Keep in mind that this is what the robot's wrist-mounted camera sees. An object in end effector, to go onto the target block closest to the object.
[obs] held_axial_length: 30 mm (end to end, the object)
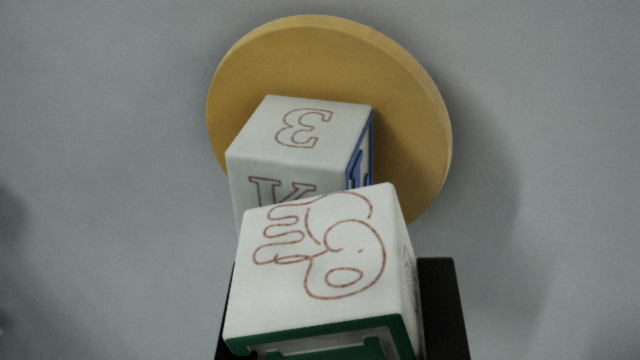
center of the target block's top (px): (287, 210)
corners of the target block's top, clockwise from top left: (221, 152), (345, 168), (348, 265), (237, 246)
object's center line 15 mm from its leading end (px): (335, 303)
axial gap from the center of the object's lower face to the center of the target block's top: 1.92 cm
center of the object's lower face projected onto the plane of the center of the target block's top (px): (358, 190)
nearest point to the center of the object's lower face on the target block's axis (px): (259, 263)
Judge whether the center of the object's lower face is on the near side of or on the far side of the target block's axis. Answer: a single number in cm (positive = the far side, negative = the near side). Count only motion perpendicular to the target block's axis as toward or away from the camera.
-1.55
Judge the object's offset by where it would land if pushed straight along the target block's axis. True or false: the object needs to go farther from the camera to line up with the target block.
True
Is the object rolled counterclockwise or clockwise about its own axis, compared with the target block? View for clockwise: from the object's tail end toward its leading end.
counterclockwise
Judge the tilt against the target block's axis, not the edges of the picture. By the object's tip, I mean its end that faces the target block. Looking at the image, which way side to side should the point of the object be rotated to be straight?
Right
